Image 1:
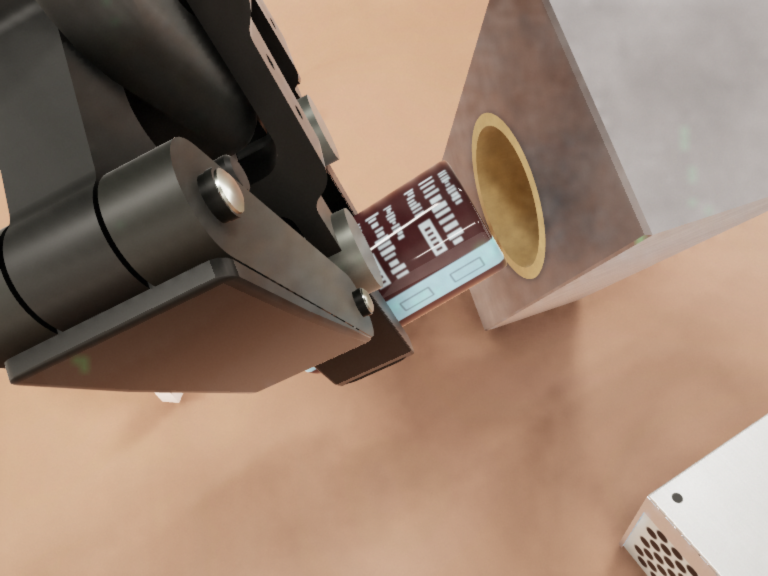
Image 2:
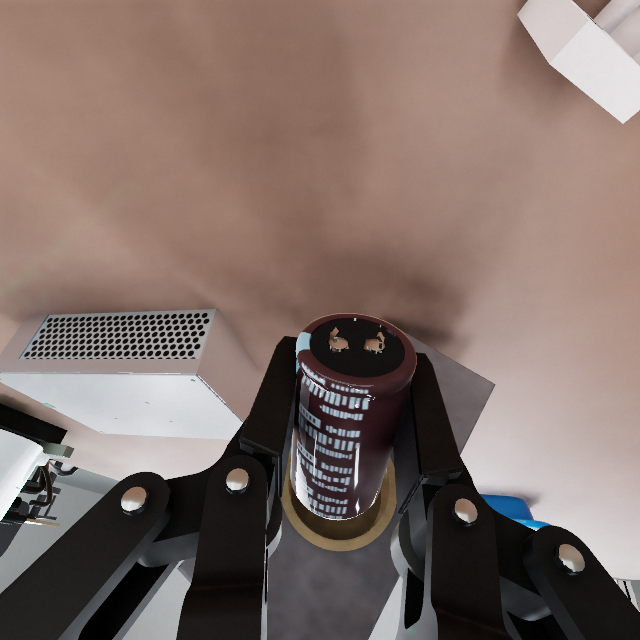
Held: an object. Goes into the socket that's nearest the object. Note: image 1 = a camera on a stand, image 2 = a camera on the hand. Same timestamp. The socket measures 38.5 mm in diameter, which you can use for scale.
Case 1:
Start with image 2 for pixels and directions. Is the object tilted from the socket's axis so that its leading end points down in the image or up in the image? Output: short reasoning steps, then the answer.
Leading end at (335, 476)
50 mm back along its center line: (352, 373)
If it were straight, that would be at (345, 431)
The difference has a component of 62.4 px up in the image
At about 3.54 px/mm, that's 62.4 / 3.54 = 17.6 mm
Its tail end leans asin(17.6 / 50) = 21° that way, so its leading end points down in the image
Answer: Down
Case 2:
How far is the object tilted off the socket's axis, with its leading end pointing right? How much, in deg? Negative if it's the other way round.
-3
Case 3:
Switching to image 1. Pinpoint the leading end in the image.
(477, 211)
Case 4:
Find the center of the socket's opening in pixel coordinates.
(504, 198)
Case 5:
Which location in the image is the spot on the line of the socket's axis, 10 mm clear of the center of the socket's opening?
(469, 209)
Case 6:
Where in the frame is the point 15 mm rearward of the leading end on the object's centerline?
(428, 241)
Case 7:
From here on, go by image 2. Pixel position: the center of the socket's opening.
(338, 481)
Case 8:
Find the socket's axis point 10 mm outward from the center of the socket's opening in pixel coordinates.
(340, 475)
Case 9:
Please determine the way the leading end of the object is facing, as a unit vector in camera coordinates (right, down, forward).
[-0.07, 0.83, 0.56]
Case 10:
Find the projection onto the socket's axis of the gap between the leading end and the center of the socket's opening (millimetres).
8.4
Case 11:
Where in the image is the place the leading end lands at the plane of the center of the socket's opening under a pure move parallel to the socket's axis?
(334, 481)
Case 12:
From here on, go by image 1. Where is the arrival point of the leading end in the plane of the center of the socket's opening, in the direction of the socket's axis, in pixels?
(507, 202)
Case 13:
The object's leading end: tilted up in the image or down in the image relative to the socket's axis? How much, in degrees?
14° up
